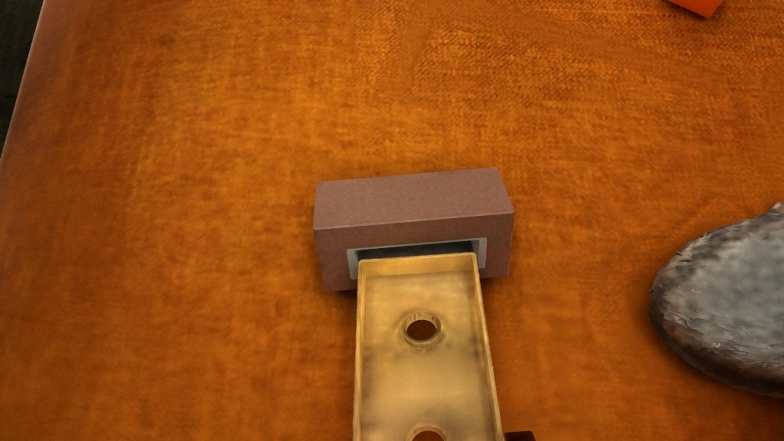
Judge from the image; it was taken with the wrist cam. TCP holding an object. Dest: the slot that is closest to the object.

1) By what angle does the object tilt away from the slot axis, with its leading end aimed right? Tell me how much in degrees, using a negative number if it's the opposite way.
4
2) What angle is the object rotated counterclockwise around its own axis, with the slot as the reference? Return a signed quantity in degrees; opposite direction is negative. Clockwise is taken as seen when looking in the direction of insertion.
2
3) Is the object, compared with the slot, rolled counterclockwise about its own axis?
Yes
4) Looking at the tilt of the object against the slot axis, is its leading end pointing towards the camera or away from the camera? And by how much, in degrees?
Towards, 7°
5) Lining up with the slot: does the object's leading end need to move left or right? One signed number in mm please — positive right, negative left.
0
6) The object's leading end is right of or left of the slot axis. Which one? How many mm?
0 mm
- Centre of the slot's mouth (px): x=417, y=258
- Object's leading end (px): x=417, y=264
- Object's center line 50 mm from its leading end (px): x=424, y=399
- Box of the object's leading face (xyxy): [358, 251, 475, 276]
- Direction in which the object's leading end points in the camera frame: [-0.01, -0.71, 0.70]
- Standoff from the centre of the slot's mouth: 3 mm
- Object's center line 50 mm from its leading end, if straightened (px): x=435, y=386
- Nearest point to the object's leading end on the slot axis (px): x=418, y=264
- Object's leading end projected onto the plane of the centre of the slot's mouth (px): x=416, y=258
